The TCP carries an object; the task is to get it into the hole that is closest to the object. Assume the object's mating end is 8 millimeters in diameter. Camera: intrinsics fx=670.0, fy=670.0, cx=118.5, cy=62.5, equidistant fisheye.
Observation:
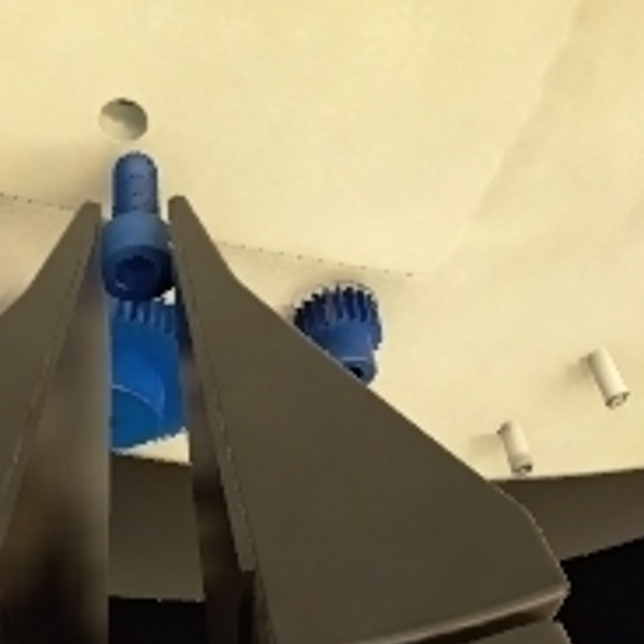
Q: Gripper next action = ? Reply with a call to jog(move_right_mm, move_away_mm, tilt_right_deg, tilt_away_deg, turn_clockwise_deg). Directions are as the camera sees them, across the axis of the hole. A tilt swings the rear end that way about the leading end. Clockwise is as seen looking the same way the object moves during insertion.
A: jog(-3.8, -8.3, -6, 2, 0)
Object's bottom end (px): (135, 170)
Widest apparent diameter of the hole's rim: 49 px
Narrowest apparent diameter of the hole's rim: 42 px
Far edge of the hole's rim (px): (119, 142)
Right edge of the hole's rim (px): (147, 125)
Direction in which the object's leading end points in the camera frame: [0.01, -0.43, 0.90]
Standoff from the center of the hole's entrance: 2.6 mm
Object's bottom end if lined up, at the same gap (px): (121, 129)
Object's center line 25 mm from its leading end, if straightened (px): (120, 263)
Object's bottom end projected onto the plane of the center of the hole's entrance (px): (136, 162)
